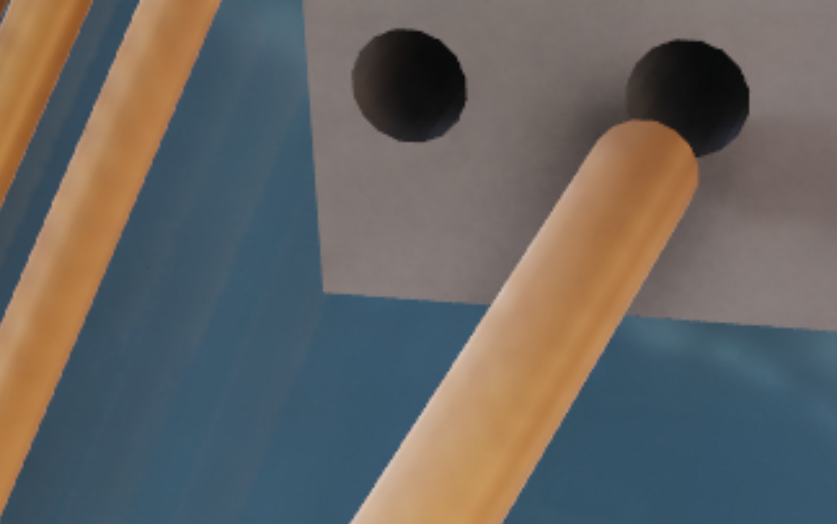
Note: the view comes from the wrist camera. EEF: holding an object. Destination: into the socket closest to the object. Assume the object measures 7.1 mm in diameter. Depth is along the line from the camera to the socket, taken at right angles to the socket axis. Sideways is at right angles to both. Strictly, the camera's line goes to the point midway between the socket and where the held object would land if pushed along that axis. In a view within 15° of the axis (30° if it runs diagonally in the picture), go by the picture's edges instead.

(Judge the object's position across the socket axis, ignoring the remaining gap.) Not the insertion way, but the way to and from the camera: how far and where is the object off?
4.2 mm too far from the camera

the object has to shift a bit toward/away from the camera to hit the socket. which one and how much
toward, 4.2 mm

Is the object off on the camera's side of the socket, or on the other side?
the other side
